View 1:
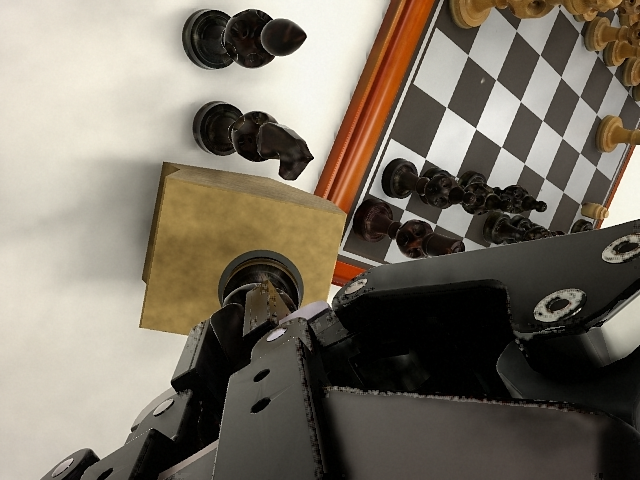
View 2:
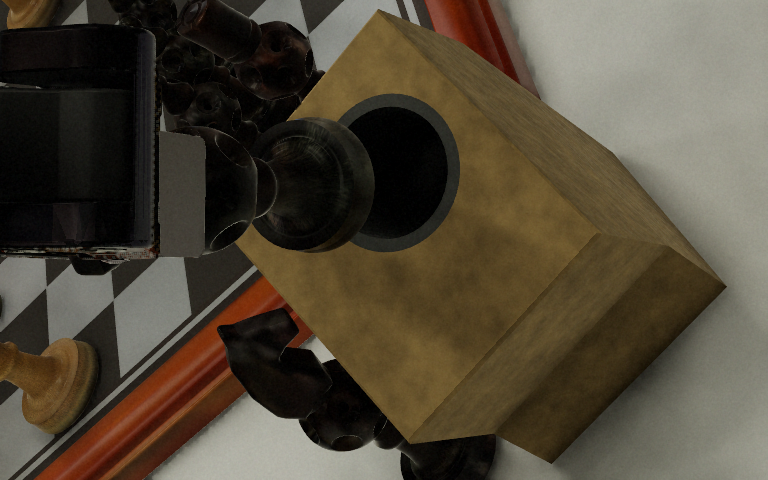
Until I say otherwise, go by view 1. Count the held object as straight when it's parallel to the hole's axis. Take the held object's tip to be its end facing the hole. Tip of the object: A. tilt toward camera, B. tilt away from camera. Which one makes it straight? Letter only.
A

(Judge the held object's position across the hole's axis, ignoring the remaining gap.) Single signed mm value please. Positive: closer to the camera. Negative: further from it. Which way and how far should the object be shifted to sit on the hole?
-6.2

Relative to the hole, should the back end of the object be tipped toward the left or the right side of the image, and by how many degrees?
Toward the right side, 3 degrees
